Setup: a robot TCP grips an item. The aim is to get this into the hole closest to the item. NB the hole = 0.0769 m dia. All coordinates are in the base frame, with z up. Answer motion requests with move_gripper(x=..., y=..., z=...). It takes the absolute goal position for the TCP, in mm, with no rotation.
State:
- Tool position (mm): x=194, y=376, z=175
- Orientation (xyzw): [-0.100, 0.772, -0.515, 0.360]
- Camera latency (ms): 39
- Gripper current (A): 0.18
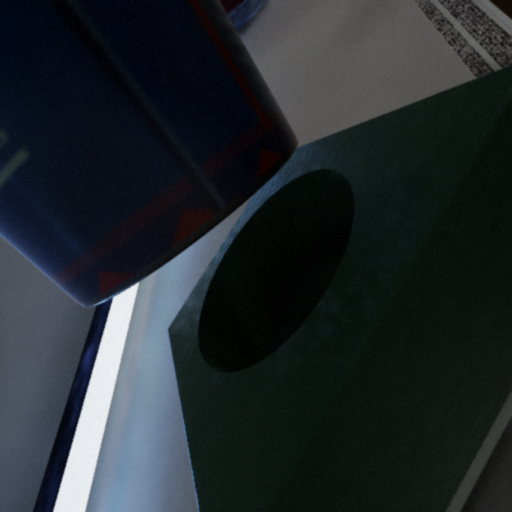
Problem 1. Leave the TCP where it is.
move_gripper(x=194, y=376, z=175)
